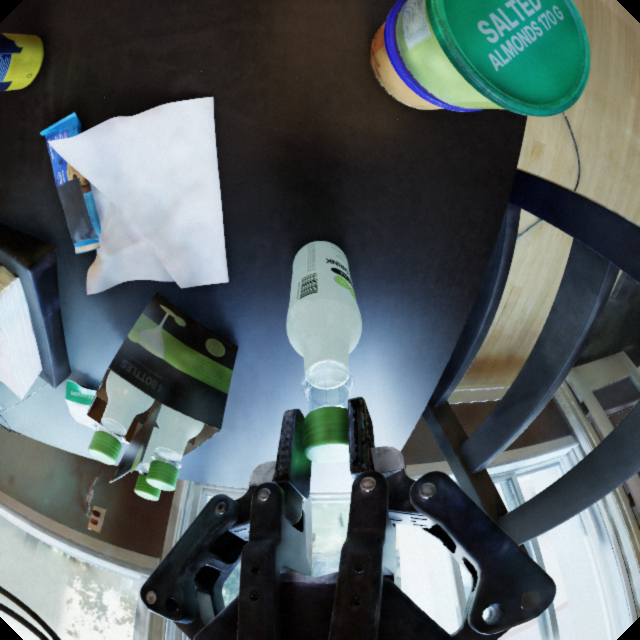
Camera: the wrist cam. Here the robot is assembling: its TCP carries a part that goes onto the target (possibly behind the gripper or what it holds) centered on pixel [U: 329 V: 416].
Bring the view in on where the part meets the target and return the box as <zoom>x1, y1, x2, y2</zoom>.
<zoom>290, 370, 390, 470</zoom>
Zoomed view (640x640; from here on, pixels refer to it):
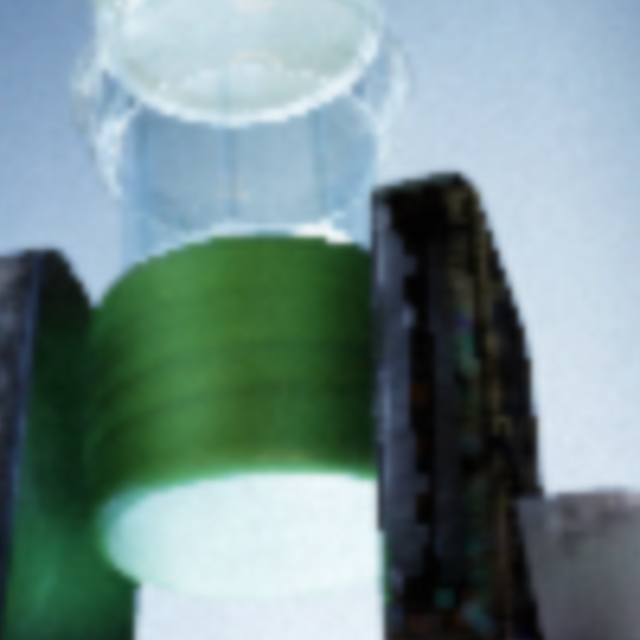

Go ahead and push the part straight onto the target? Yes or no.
No. Swing the part's tail end 4° toward the camera, pivoting on its leading end. Shift the part 2.4 mm away from the camera. Then push it straight on.

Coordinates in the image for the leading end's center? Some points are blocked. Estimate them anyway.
(261,321)

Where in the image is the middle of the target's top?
(254,299)

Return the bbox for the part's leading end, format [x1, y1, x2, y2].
[87, 227, 437, 401]

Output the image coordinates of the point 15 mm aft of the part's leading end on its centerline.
(268,506)

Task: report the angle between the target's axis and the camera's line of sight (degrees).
56°

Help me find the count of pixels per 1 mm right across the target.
13.4

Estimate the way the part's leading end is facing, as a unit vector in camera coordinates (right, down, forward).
[-0.01, -0.65, 0.76]

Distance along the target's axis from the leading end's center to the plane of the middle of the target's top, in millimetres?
3.7 mm

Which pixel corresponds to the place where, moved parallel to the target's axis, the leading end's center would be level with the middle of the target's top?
(259,280)

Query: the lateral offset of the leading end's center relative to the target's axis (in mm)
2.5 mm
